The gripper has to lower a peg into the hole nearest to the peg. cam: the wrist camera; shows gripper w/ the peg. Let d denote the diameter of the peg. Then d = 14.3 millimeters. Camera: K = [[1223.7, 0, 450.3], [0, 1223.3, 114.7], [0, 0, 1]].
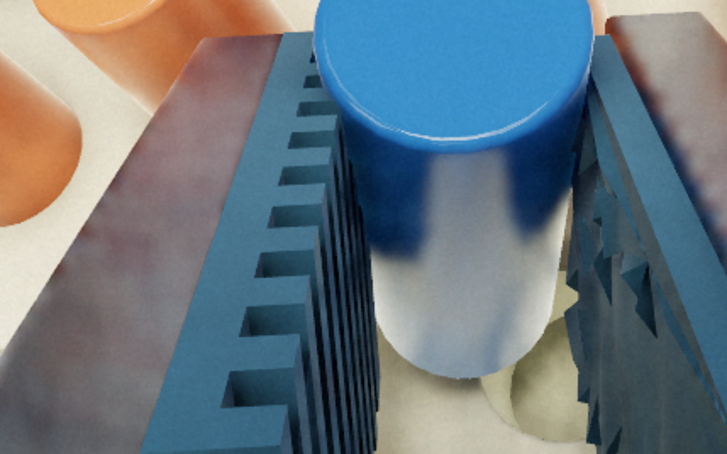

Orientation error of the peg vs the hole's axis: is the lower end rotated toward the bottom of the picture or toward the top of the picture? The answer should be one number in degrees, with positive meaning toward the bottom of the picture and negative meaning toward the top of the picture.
+1

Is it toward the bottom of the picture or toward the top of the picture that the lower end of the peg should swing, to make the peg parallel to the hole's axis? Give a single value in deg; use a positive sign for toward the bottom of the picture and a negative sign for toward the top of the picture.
-1

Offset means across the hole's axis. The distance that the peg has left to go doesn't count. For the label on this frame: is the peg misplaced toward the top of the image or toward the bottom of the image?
Top

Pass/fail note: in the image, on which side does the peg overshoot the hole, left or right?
Left

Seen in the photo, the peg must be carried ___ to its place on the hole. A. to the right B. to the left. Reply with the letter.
A

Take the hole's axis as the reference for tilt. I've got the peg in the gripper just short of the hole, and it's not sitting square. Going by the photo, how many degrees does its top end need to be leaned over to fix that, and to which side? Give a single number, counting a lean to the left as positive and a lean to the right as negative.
14°

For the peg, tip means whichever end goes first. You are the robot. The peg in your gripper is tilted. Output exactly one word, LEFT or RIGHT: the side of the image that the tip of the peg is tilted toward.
LEFT
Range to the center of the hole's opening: 10.0 cm
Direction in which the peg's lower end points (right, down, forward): [0.02, 0.47, 0.88]
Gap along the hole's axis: 4.0 mm
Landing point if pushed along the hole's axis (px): (475, 307)
